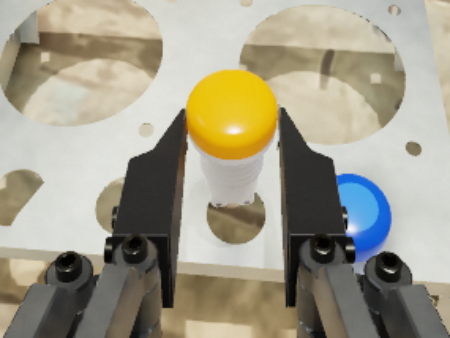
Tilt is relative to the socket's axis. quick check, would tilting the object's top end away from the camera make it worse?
yes
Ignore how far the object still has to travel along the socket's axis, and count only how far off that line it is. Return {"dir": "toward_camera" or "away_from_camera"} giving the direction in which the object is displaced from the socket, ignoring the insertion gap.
{"dir": "toward_camera"}
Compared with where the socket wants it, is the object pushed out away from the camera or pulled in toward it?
Pulled in
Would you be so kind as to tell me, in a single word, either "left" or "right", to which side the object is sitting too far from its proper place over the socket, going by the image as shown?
left
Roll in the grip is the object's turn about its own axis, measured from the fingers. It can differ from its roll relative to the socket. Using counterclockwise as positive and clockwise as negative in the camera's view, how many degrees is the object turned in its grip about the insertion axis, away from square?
+5°
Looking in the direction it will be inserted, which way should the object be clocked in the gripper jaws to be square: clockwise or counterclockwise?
Clockwise
